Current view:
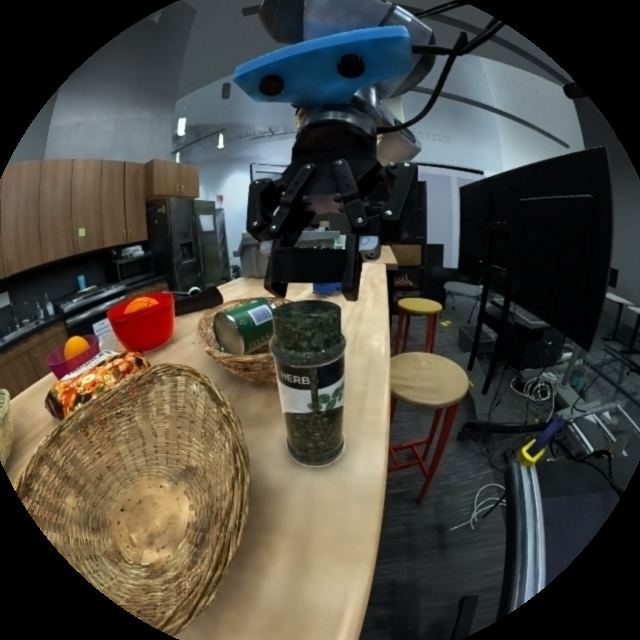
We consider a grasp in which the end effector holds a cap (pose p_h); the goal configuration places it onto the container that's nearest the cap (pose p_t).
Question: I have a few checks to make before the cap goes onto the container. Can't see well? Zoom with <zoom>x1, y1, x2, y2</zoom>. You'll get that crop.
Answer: <zoom>250, 230, 380, 360</zoom>
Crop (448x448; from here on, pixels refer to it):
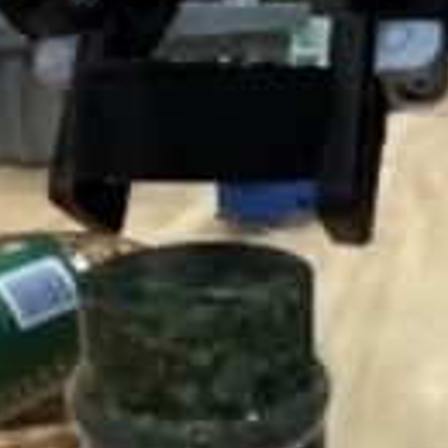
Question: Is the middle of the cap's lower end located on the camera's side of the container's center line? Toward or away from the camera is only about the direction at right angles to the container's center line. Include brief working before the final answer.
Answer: Lower end at [206, 174], container at [194, 274]
Gap along the axis ≈ 14.6 mm
Pushed straight on, it lands at [210, 250]
Its miss has a component of 23.5 px away from the camera
Scale that way ≈ 1.67 px/mm
Offset = 23.5 / 1.67 = 14.1 mm
=> No
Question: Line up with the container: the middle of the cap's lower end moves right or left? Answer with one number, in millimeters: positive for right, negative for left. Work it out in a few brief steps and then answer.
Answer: Lower end at [206, 174], container at [194, 274]
Gap along the axis ≈ 14.6 mm
Pushed straight on, it lands at [210, 250]
Its miss has a component of 17.7 px right
Scale that way ≈ 5.54 px/mm
Offset = 17.7 / 5.54 = 3.2 mm
=> -3.2
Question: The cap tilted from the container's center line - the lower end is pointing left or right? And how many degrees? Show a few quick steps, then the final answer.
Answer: Lower end at [206, 174]
10 mm back along its center line: [207, 120]
If it were straight, that would be at [203, 120]
The difference has a component of 3.3 px right
At about 5.5 px/mm, that's 3.3 / 5.5 = 0.6 mm
Its upper end leans asin(0.6 / 10) = 3° that way, so its lower end points left
=> 3° left
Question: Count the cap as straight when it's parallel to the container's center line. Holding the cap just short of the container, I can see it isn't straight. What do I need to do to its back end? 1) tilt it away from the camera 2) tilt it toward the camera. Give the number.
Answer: 2
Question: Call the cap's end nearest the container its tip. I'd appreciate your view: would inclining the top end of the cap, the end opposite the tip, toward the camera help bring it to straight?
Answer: Yes
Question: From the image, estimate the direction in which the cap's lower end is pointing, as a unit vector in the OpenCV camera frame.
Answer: [-0.01, 0.98, 0.22]
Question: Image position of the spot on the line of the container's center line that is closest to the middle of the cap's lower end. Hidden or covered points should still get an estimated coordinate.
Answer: [189, 192]
